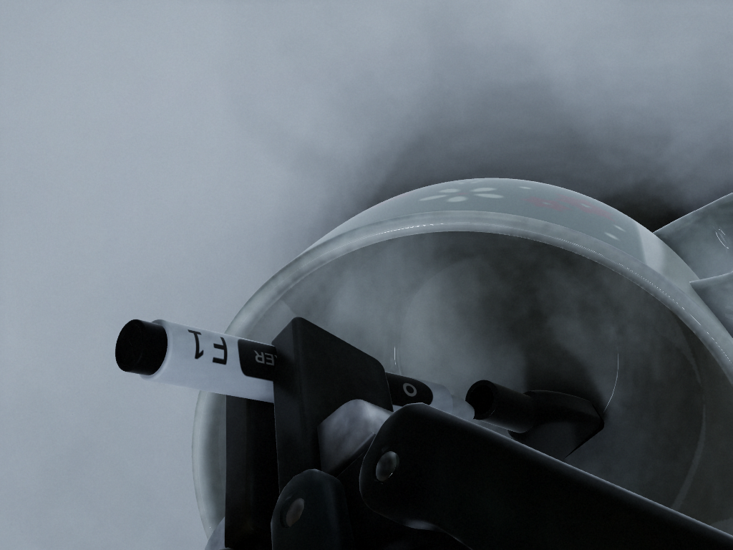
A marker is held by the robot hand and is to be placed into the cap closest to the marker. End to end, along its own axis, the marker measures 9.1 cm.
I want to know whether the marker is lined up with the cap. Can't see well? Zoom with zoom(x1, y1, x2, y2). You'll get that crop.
zoom(340, 280, 610, 550)
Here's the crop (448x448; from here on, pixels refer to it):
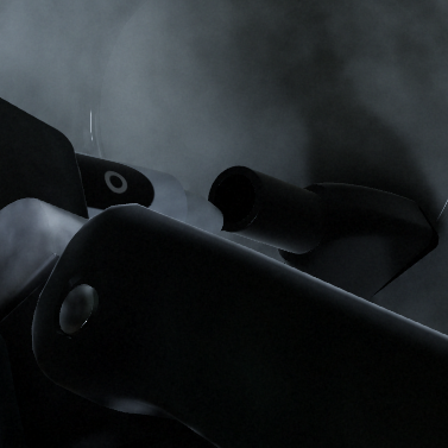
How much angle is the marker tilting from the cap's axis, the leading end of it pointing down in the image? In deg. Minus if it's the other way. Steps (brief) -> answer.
Leading end at [228, 225]
20 mm back along its center line: [136, 206]
If it were straight, that would be at [136, 194]
The difference has a component of 10.8 px down in the image
At about 7.93 px/mm, that's 10.8 / 7.93 = 1.4 mm
Its back end leans asin(1.4 / 20) = 4° that way, so its leading end points up in the image
Answer: -4
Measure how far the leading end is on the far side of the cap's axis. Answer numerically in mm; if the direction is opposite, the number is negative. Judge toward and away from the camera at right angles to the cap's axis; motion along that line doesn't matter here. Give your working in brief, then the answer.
Leading end at [228, 225], cap at [234, 198]
Gap along the axis ≈ 15.1 mm
Pushed straight in, it lands at [290, 245]
Its miss has a component of 67.7 px toward the camera
Scale that way ≈ 5.6 px/mm
Offset = 67.7 / 5.6 = 12.1 mm
Answer: -12.1
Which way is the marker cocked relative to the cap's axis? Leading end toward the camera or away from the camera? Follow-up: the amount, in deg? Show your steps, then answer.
If it were straight, the marker would be seen about 37° from end-on
It's seen about 36° from end-on
Its back end leans 37 - 36 = 1° toward the camera, so its leading end points away from the camera
Answer: 1 degree away
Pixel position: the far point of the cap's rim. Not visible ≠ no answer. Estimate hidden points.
[215, 192]
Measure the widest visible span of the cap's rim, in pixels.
49
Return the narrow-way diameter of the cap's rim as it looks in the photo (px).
40
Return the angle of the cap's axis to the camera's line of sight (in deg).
37
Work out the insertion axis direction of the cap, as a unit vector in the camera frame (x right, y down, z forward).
[0.67, 0.30, 0.68]
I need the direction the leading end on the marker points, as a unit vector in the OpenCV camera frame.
[0.68, 0.23, 0.70]
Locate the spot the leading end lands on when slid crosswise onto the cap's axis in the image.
[172, 176]
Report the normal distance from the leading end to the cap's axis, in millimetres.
12.7
